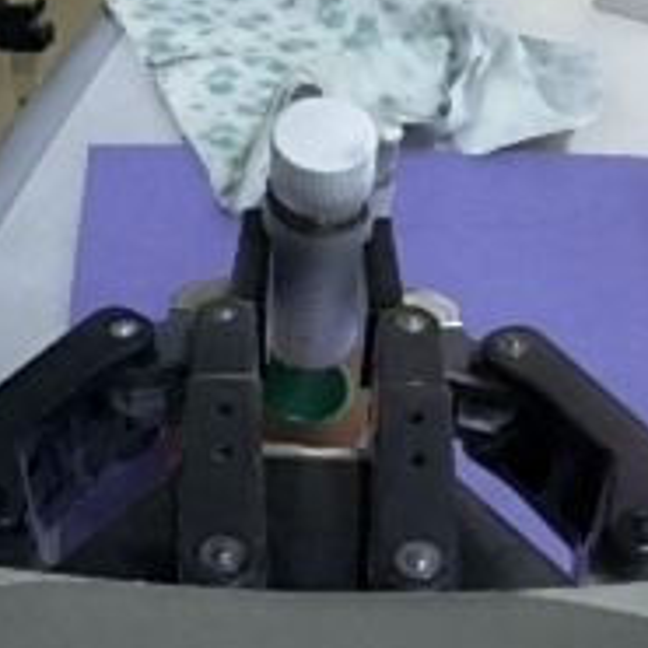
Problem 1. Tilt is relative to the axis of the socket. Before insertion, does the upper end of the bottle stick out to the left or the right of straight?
left

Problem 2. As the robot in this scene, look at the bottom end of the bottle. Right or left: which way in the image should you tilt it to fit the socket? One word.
left

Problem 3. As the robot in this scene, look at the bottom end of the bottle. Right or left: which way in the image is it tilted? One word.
right

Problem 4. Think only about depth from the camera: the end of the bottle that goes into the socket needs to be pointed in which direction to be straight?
Toward the camera

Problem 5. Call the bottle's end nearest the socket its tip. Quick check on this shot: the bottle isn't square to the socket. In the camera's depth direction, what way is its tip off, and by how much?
Away from the camera, 13°

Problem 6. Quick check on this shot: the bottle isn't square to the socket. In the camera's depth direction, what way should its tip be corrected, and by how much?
Toward the camera, 13°
